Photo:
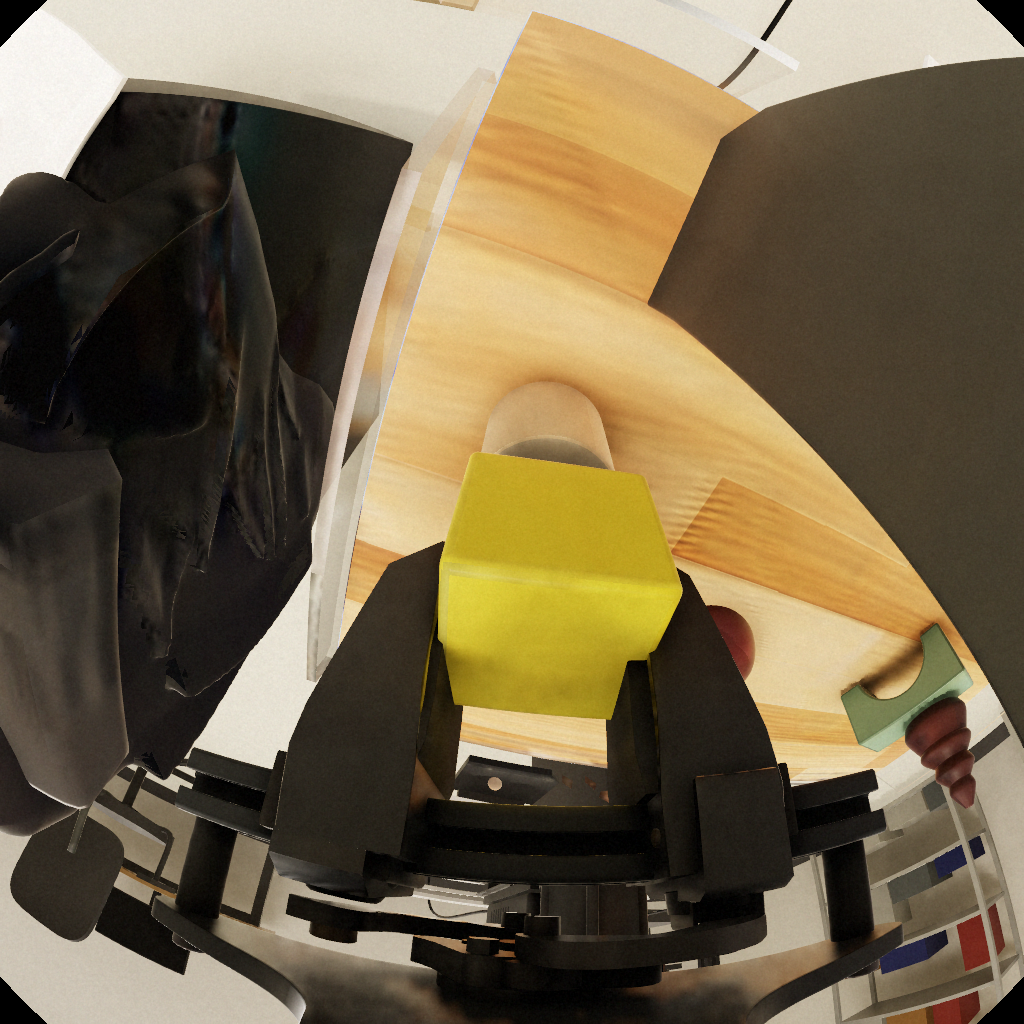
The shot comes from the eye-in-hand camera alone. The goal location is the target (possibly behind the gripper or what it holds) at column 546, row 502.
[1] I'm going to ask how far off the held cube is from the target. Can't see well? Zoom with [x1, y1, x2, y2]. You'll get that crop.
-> [400, 360, 750, 710]
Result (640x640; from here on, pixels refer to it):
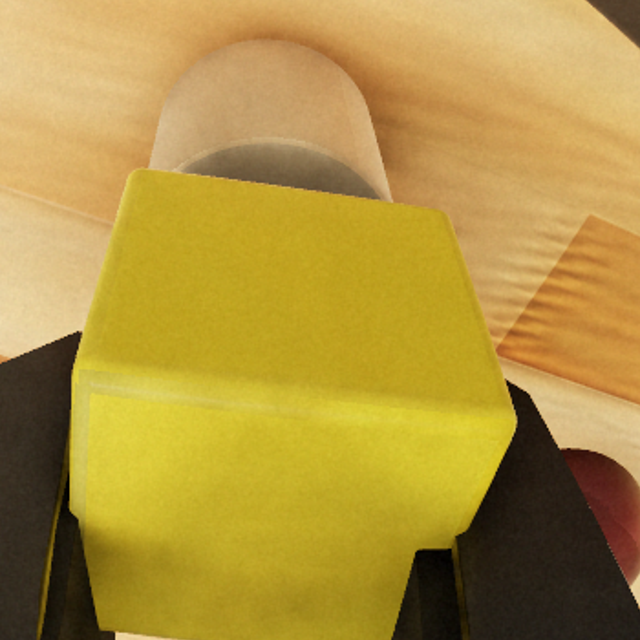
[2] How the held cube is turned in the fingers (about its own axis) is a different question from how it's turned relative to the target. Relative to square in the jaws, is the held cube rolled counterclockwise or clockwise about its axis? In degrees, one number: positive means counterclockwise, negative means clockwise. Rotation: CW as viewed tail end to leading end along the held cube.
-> -8
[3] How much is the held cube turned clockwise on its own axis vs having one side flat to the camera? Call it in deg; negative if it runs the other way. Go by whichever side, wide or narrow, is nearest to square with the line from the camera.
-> 9
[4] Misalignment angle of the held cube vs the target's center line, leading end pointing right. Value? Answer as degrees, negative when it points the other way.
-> 0
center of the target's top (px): (267, 260)
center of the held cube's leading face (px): (267, 315)
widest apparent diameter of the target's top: 270 px
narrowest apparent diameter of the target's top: 222 px
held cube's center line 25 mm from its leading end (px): (266, 512)
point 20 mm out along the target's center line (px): (268, 388)
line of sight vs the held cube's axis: 36°
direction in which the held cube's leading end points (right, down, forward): [0.06, -0.56, 0.83]
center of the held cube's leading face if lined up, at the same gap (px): (267, 315)
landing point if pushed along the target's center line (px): (267, 260)
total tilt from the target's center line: 1°
